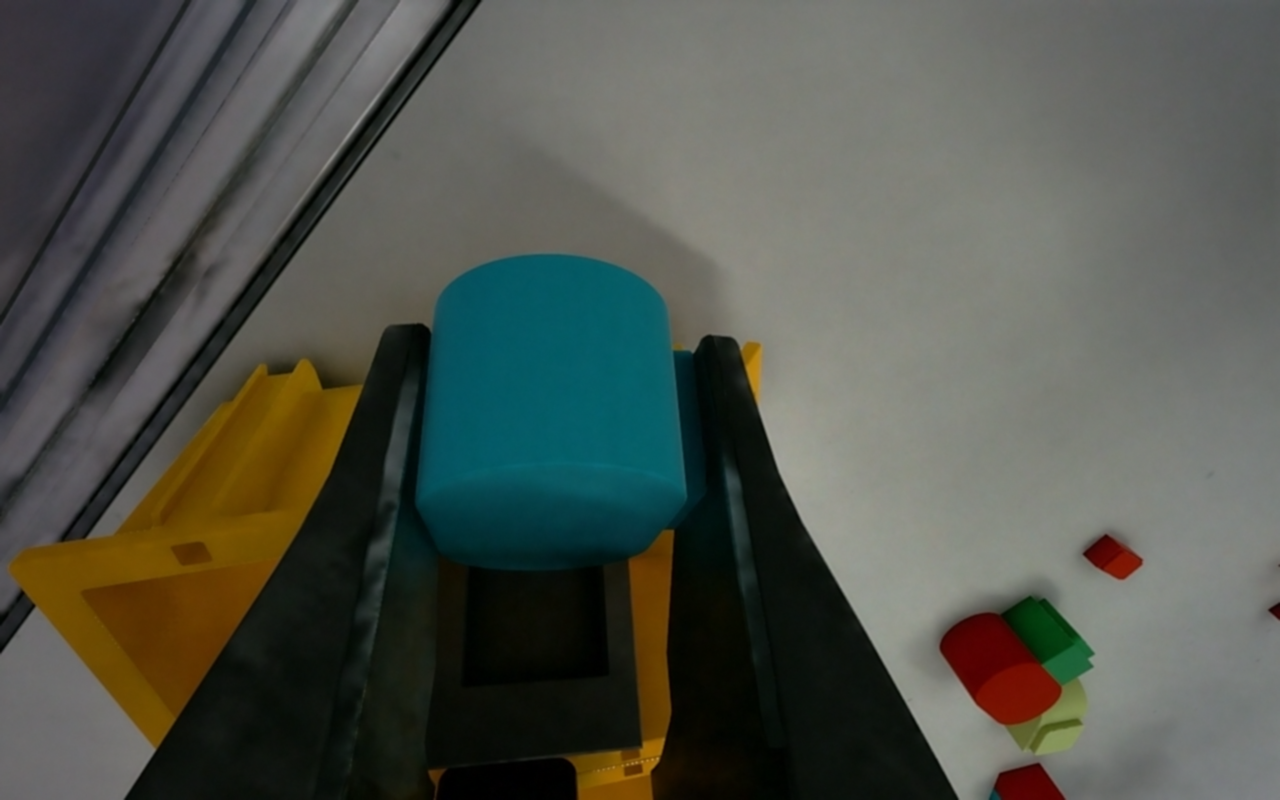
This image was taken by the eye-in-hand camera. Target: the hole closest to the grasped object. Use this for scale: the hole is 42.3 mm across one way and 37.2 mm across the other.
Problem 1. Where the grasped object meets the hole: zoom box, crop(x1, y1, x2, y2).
crop(200, 220, 780, 800)
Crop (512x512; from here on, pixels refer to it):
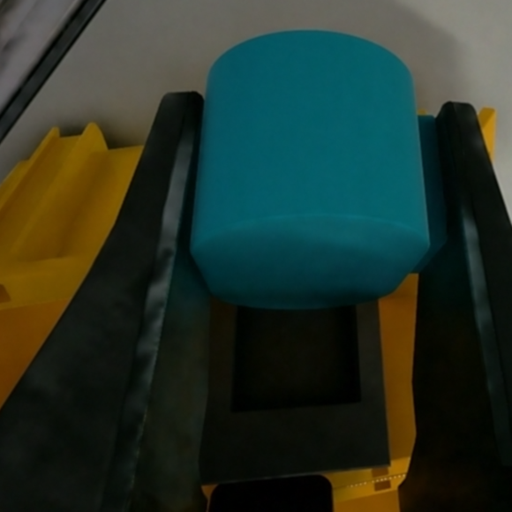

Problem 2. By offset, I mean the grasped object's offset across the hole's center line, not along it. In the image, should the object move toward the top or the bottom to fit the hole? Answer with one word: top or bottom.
bottom

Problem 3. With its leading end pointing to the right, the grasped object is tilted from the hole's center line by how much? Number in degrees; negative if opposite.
1

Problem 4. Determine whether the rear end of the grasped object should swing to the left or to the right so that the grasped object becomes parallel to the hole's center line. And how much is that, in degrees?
1° right

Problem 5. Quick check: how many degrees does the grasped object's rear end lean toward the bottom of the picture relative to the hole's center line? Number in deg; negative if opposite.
3
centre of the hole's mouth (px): [296, 347]
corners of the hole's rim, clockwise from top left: [235, 296], [355, 291], [361, 402], [230, 412]
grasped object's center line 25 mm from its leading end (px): [308, 209]
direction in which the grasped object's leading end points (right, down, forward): [-0.17, 0.44, 0.88]

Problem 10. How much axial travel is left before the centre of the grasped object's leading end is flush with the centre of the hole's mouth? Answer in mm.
Can't tell exactly when looking along the axis: roughly 63 to 84 mm. A side view would settle it.
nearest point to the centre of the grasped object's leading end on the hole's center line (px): [307, 297]
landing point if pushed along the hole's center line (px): [294, 309]
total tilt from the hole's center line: 3°
